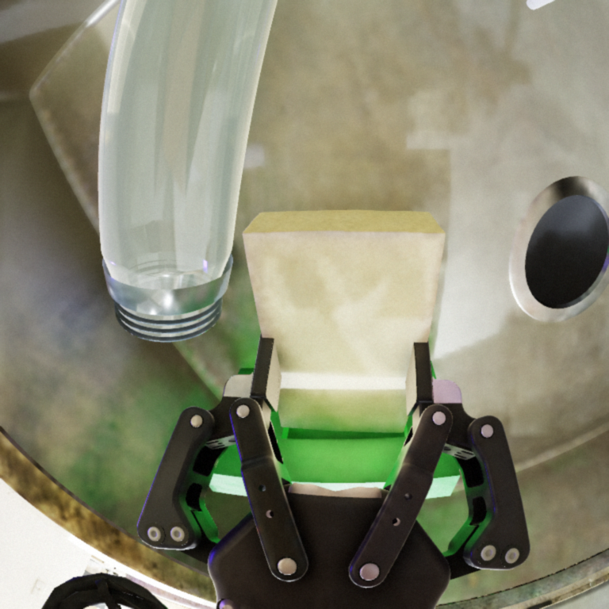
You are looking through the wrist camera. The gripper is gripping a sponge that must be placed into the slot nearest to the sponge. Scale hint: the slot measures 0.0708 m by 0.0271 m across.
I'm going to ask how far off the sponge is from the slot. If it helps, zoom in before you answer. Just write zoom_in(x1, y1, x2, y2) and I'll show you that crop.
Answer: zoom_in(130, 170, 500, 540)
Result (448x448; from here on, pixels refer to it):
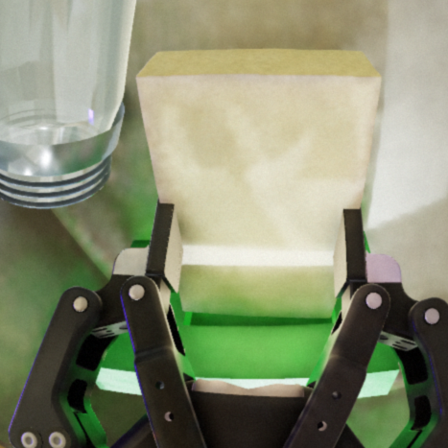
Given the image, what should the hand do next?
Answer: Swing the sponge's rear end 4° left and 4° farther from the camera, pivoting on its leading end. Then push it straight in.
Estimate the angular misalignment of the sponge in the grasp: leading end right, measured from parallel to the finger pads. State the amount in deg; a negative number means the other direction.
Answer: 0
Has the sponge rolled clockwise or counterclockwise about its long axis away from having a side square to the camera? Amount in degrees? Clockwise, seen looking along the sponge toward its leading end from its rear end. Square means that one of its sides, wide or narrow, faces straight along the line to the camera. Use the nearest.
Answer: Clockwise, 1°
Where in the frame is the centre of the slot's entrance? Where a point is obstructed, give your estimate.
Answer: [259, 303]
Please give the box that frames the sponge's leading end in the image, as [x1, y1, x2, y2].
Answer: [182, 273, 331, 318]
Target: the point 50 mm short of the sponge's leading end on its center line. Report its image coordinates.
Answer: [260, 217]
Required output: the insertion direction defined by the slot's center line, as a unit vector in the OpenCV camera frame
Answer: [0.13, 0.87, 0.48]
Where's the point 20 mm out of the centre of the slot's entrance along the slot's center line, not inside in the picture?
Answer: [257, 275]
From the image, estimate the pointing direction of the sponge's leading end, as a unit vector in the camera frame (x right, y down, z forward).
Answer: [0.07, 0.83, 0.55]
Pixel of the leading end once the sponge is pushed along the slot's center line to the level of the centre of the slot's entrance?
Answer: [258, 304]
